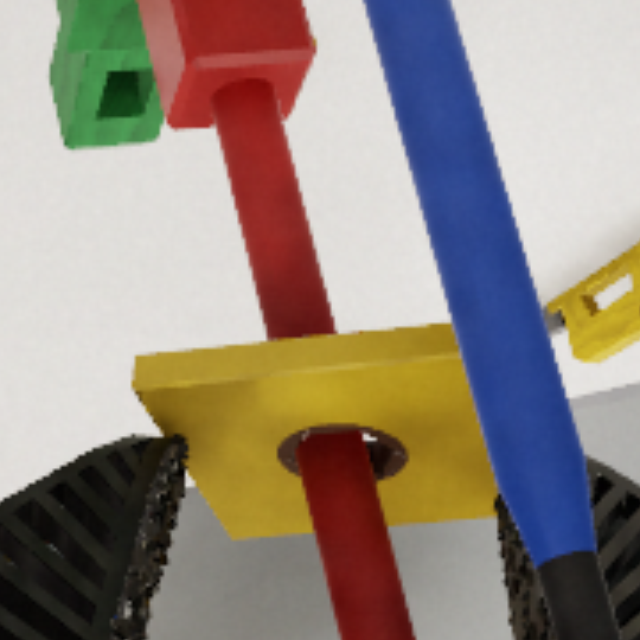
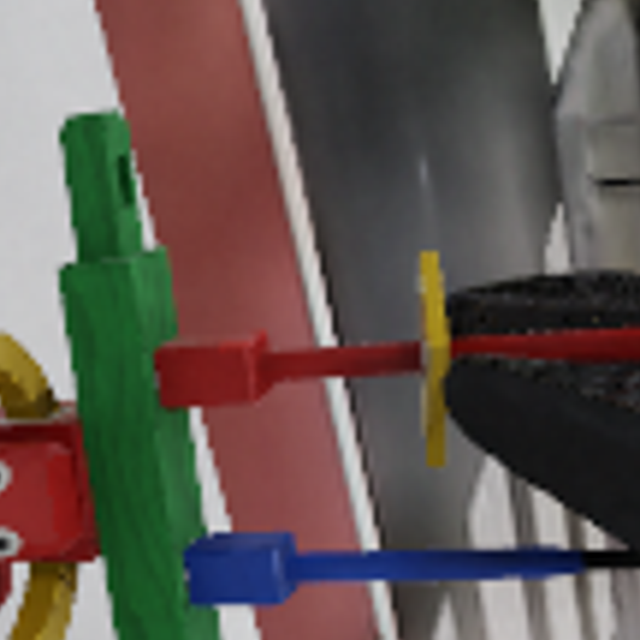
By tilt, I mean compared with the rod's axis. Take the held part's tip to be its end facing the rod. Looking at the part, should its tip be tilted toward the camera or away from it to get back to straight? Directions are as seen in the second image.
away
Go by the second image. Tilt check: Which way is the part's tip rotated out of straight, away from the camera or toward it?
The tip is rotated 17.5° toward the camera.
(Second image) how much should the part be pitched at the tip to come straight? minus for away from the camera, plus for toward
-17.5°
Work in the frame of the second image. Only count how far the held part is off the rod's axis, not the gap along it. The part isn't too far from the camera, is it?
No, it isn't.
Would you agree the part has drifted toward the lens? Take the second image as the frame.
Yes
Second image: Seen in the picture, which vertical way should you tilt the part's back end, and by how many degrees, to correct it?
Up, 1.9°
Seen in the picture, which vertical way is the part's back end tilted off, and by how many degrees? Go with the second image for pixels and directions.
Down, 1.9°
